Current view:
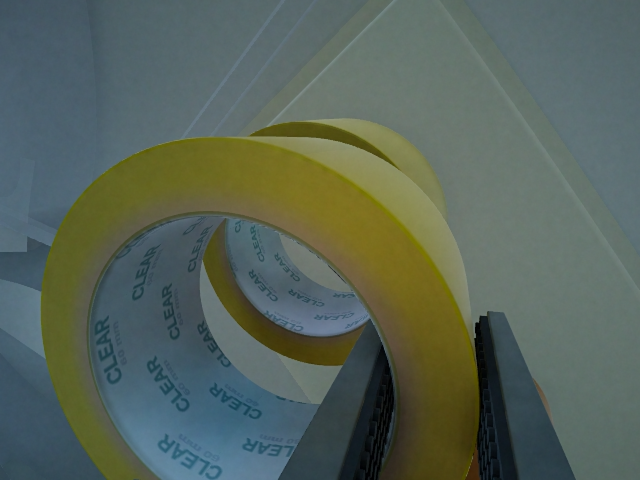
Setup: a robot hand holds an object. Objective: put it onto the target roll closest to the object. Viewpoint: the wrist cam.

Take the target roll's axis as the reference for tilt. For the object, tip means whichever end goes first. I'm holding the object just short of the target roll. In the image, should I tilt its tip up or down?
Up
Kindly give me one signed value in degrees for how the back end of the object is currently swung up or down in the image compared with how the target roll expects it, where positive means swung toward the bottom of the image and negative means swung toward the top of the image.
-4°
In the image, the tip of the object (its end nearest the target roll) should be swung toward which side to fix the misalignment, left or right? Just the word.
right
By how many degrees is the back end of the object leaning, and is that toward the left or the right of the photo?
5°, toward the right.
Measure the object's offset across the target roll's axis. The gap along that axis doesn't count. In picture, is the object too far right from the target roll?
Yes
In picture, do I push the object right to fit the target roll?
No
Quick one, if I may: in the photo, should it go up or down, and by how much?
Up, 5 mm
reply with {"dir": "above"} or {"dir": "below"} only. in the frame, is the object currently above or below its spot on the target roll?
{"dir": "below"}
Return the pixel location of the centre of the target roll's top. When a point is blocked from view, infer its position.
[303, 253]
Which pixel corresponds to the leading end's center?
[304, 296]
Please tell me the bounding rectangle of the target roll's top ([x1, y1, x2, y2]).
[197, 122, 434, 365]
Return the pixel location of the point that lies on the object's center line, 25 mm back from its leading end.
[279, 323]
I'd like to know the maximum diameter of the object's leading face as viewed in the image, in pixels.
313 px
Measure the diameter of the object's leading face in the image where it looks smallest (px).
278 px
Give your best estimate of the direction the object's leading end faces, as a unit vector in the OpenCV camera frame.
[0.29, -0.23, 0.93]
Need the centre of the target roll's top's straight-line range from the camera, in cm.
19.4 cm
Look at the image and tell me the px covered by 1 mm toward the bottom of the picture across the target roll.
2.1
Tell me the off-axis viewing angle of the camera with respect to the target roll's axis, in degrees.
30 deg
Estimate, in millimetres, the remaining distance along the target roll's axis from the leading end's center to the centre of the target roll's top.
32 mm
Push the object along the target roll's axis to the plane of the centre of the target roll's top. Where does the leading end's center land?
[333, 268]
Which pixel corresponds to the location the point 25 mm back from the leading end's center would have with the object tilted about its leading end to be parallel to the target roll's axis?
[274, 326]
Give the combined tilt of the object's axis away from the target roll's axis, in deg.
6 deg
